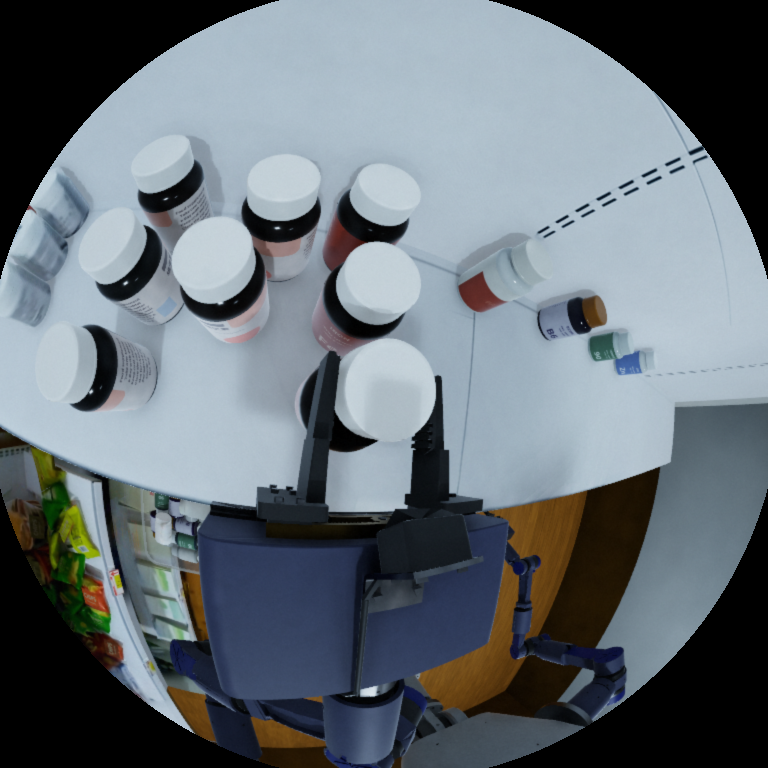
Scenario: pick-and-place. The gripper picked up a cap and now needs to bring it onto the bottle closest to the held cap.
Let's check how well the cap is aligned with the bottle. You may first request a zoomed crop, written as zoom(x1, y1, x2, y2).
zoom(270, 300, 450, 480)
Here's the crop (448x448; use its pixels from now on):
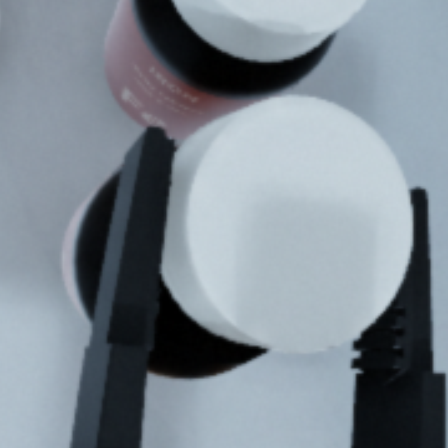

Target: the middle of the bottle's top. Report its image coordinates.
[225, 264]

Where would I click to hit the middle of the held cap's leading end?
[266, 226]

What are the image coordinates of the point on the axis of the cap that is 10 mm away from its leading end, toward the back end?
[288, 225]

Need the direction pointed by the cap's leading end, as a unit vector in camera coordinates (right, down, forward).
[-0.44, 0.06, 0.90]

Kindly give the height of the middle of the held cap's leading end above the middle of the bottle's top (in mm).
4

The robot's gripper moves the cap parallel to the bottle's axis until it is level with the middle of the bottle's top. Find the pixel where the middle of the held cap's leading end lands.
[260, 227]

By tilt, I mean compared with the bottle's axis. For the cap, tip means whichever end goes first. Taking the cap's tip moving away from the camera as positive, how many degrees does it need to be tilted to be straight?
5.1°

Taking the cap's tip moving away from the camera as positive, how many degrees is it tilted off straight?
-5.1°

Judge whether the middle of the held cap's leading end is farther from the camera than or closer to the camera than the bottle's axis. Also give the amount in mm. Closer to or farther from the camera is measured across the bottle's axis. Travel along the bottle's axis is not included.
8 mm farther

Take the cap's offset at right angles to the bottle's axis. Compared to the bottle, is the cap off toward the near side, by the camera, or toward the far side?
Toward the far side, 8 mm.

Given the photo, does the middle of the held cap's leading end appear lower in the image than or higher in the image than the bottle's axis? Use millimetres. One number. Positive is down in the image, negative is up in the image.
-7

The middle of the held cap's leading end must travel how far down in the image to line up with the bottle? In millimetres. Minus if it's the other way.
+7
